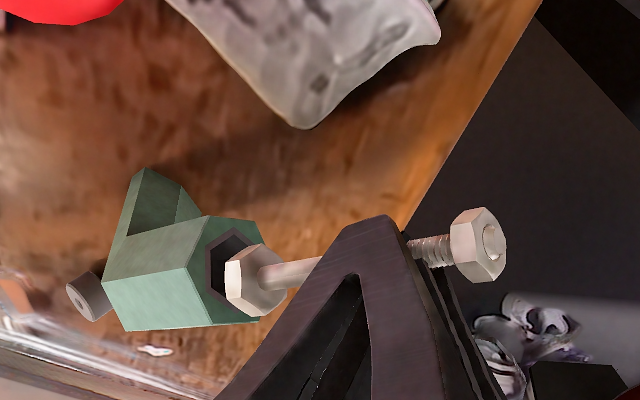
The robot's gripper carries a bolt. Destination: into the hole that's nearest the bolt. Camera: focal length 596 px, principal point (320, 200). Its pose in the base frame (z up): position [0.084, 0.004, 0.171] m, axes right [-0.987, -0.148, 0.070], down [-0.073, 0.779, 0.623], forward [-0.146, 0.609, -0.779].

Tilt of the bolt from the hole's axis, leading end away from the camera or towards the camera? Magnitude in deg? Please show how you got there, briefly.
If it were straight, the bolt would be seen about 43° from end-on
It's seen about 41° from end-on
Its rear end leans 43 - 41 = 2° towards the camera, so its leading end points away from the camera
Answer: away, 2°
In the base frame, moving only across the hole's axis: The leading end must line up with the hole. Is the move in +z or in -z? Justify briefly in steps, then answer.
Move down in the image ≈ -3.4 mm, along [-0.21, 0.68, 0.70]
Move away from the camera ≈ 4.3 mm, along [-0.74, 0.36, -0.57]
z: -3.4 × 0.7 + 4.3 × -0.57 = -4.8 mm
Answer: -z
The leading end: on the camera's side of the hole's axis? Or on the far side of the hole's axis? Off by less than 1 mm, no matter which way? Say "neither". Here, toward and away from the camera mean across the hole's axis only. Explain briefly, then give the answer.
Leading end at (248, 281), hole at (235, 269)
Gap along the axis ≈ 8.9 mm
Pushed straight in, it lands at (224, 284)
Its miss has a component of 12.9 px towards the camera
Scale that way ≈ 3.0 px/mm
Offset = 12.9 / 3.0 = 4.3 mm
Answer: camera's side
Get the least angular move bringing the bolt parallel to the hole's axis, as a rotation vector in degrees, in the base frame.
[0, -1, -1]
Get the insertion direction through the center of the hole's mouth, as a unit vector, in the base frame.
[0.64, 0.64, -0.43]
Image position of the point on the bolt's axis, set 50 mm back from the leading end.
(423, 253)
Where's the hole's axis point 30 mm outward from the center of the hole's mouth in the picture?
(323, 254)
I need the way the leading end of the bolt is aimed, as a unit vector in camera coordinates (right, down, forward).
[-0.74, 0.19, 0.65]
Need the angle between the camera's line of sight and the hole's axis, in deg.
42°
